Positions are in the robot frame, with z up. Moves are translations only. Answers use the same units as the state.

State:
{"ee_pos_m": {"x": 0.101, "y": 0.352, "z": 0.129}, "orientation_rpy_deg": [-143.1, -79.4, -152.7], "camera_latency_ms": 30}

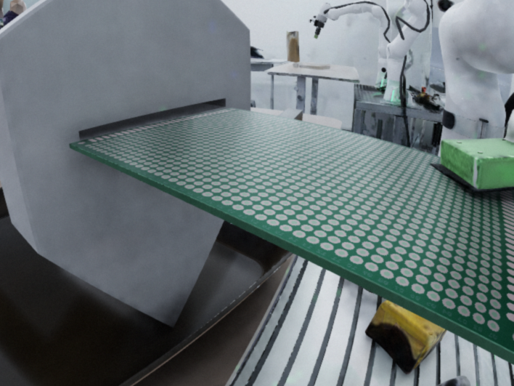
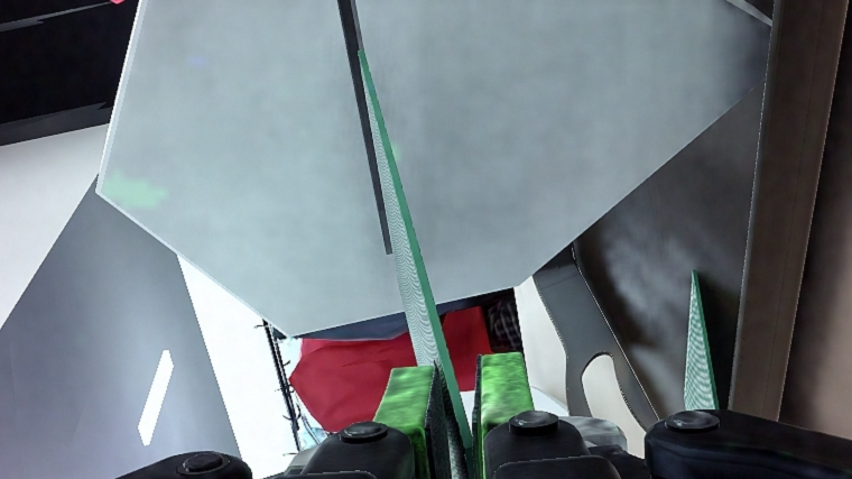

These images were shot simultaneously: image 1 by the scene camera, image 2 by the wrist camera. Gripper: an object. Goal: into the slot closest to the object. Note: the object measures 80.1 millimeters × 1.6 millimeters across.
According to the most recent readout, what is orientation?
[-143.1, -79.4, -152.7]
